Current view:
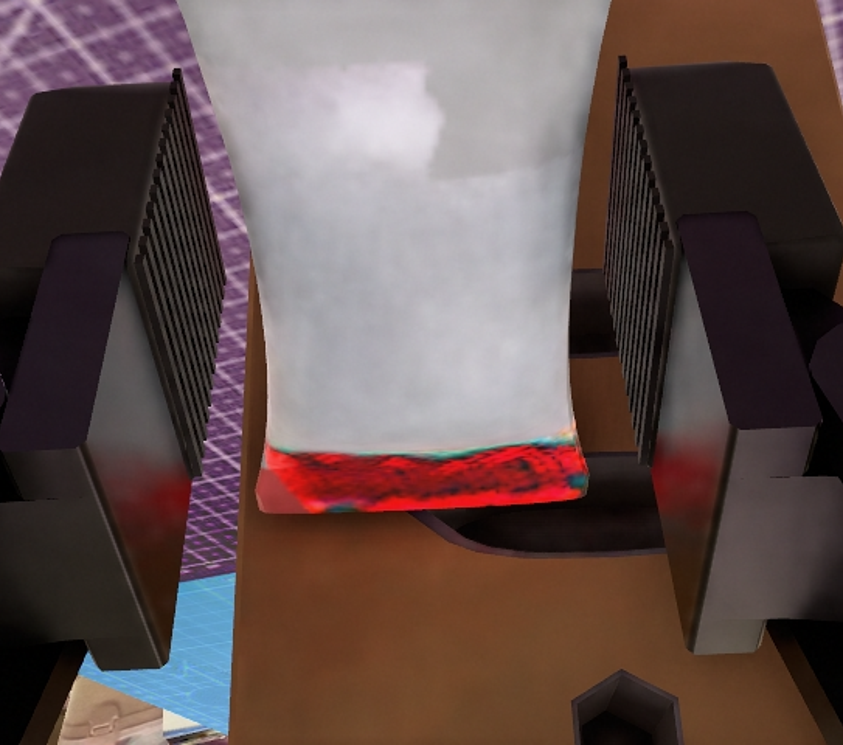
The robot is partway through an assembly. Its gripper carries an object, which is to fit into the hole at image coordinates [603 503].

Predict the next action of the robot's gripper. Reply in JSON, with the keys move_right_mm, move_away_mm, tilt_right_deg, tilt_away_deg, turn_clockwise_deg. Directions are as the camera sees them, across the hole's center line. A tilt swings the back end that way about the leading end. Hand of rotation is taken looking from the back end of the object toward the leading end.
{"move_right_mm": 15.2, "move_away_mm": 3.2, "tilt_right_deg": 3, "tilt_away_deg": -10, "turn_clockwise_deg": 0}

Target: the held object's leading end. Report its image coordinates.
(422, 504)

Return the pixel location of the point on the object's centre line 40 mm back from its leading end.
(400, 136)

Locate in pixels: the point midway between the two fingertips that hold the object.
(406, 161)

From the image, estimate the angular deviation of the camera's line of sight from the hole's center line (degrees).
24°

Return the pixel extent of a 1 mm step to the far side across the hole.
10.7

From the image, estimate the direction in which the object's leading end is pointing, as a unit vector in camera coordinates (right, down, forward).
[0.04, 0.63, 0.77]

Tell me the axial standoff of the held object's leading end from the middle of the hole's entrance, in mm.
2.0 mm

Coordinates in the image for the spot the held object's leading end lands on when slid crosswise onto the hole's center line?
(606, 494)

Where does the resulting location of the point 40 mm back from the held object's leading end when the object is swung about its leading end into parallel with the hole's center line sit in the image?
(413, 228)
